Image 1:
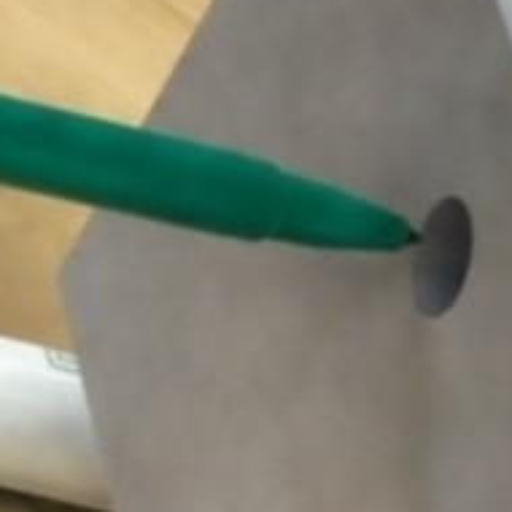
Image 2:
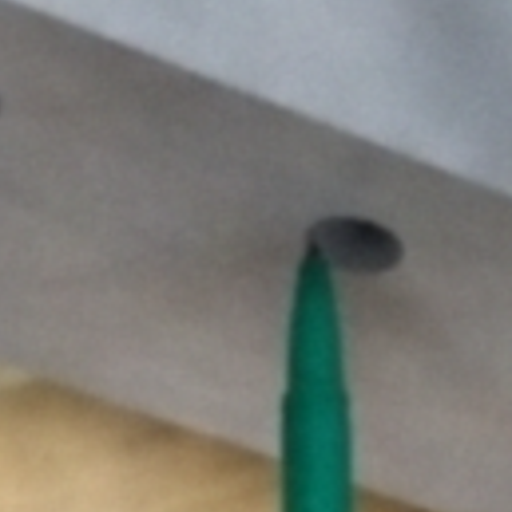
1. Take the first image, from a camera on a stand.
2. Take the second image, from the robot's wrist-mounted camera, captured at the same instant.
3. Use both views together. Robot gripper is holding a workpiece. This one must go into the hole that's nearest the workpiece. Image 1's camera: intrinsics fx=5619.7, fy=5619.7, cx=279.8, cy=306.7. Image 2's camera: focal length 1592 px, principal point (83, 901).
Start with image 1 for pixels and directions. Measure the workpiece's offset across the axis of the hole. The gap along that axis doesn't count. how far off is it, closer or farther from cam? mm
farther, 4.8 mm
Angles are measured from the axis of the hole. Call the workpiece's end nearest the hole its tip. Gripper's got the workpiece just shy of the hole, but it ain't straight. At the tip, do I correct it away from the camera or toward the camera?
Toward
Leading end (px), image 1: (421, 240)
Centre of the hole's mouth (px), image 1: (441, 257)
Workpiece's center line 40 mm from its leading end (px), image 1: (111, 166)
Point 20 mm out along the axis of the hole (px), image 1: (261, 220)
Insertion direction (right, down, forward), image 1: [0.88, 0.18, 0.43]
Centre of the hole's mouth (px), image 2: (353, 245)
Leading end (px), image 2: (313, 241)
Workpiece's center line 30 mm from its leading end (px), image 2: (316, 463)
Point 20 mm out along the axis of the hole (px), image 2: (316, 398)
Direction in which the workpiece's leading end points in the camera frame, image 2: [0.02, -0.97, 0.22]
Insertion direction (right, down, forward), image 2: [0.24, -0.97, 0.10]
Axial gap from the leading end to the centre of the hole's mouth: 0.2 mm
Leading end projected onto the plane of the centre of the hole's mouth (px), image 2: (313, 240)
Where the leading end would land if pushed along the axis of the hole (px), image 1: (423, 240)
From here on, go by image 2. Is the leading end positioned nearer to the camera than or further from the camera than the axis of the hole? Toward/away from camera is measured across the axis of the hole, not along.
Further
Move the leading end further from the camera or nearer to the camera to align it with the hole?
Nearer
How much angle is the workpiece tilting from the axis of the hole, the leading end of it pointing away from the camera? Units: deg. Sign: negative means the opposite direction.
7
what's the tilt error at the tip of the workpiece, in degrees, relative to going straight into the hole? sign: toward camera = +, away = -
-7°
